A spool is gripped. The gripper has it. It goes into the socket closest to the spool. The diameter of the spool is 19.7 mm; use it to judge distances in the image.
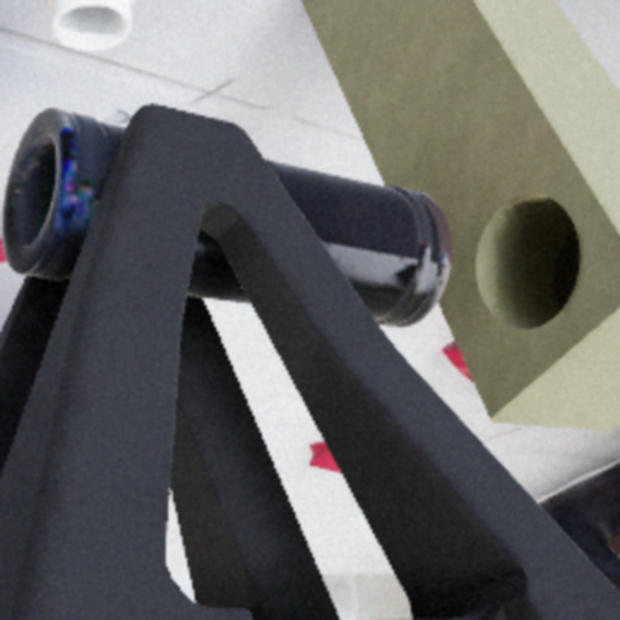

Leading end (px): [405, 258]
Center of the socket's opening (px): [525, 260]
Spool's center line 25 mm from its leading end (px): [261, 232]
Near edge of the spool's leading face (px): [452, 268]
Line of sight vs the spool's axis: 50 degrees
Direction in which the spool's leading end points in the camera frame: [0.83, 0.20, 0.51]
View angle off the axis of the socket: 43 degrees
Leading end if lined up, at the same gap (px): [425, 241]
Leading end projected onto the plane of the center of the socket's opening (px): [505, 277]
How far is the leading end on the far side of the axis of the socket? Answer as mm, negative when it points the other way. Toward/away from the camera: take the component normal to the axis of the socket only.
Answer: 3
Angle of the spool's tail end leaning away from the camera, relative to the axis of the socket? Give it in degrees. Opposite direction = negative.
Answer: 1
